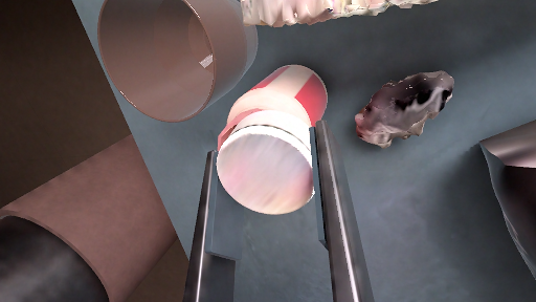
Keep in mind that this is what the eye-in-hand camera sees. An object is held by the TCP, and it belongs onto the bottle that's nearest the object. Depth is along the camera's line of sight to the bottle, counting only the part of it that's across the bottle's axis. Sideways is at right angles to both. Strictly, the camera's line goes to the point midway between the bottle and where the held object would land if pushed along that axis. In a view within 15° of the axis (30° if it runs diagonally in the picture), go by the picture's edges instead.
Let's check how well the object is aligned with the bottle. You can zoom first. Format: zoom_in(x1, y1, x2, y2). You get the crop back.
zoom_in(200, 20, 420, 240)
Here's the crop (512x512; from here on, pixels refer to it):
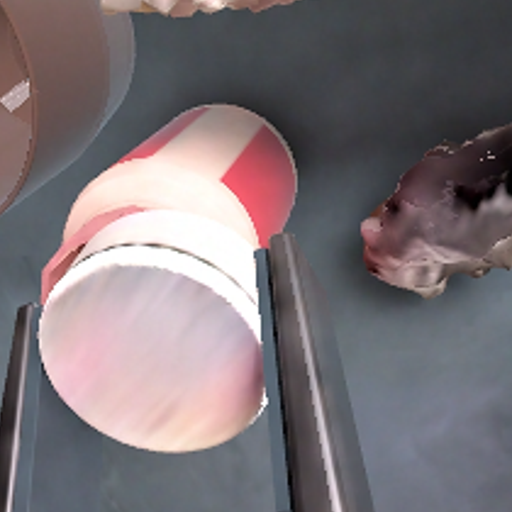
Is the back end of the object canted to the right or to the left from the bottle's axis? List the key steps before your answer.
Leading end at (174, 306)
10 mm back along its center line: (162, 335)
If it were straight, that would be at (157, 332)
The difference has a component of 5.8 px to the right
At about 5.58 px/mm, that's 5.8 / 5.58 = 1.0 mm
Its back end leans asin(1.0 / 10) = 6° that way, so its leading end points to the left
=> Right
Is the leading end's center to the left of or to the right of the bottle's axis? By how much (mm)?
8.5 mm right
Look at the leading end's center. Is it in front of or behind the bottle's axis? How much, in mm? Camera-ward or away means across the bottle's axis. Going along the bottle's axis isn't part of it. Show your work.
Leading end at (174, 306), bottle at (117, 312)
Gap along the axis ≈ 3.0 mm
Pushed straight on, it lands at (179, 299)
Its miss has a component of 46.2 px toward the viewer
Scale that way ≈ 4.13 px/mm
Offset = 46.2 / 4.13 = 11.2 mm
=> 11.2 mm in front
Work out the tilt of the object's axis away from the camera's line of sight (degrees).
34
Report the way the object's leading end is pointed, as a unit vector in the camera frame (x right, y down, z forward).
[0.23, -0.52, 0.82]
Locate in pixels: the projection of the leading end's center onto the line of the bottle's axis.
(112, 319)
